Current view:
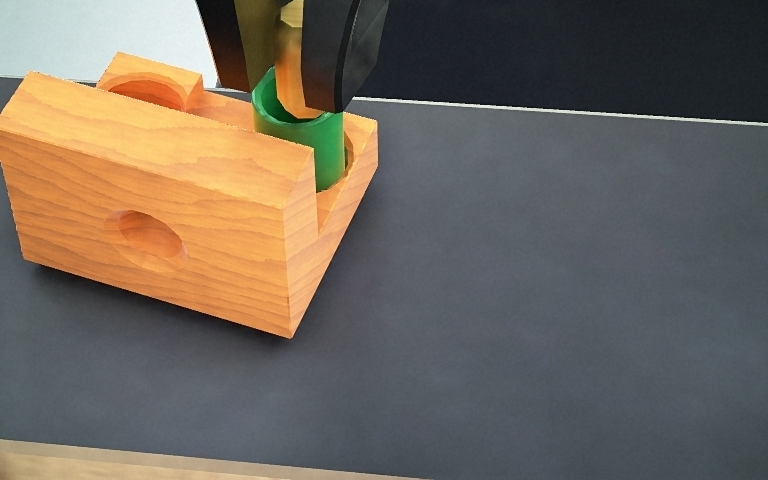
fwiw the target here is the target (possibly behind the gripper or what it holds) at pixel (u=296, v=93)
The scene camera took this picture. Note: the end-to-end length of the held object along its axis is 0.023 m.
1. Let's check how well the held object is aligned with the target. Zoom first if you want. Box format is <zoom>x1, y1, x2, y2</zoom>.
<zoom>200, 0, 430, 230</zoom>
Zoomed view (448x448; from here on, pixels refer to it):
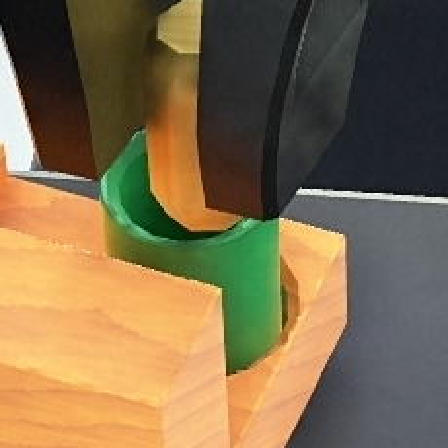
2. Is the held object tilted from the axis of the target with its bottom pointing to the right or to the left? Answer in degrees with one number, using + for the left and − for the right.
0
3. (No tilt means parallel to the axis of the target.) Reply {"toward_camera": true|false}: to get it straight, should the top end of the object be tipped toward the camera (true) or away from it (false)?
{"toward_camera": true}
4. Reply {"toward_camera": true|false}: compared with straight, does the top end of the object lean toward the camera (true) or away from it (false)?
{"toward_camera": false}
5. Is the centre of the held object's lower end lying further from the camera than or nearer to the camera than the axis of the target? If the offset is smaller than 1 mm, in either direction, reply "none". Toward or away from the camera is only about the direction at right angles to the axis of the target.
Nearer
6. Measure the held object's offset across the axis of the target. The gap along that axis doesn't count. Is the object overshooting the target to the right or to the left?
right
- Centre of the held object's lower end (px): x=209, y=204
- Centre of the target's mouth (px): x=187, y=181
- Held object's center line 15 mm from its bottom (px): x=201, y=89
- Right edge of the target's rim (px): x=264, y=177
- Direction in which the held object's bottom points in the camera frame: [0.02, 0.69, 0.72]
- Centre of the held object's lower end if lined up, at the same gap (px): x=186, y=163
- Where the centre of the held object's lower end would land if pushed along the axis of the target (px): x=210, y=221
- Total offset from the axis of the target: 0.61 cm
